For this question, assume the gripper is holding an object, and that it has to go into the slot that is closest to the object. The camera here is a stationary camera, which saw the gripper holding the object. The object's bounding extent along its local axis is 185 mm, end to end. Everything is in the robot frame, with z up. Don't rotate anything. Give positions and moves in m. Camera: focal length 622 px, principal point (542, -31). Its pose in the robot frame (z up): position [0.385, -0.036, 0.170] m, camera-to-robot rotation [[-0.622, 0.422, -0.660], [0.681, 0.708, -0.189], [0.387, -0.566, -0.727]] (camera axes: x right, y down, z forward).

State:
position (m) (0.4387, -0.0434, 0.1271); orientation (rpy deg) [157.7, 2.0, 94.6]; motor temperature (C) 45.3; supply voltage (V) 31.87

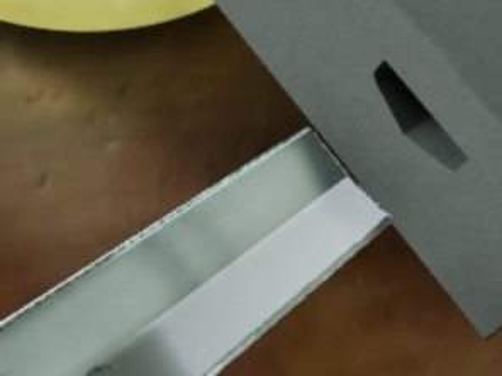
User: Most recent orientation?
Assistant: [157.7, 2.0, 94.6]
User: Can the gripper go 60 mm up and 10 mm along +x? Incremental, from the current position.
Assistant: (0.0100, 0.0000, 0.0600)
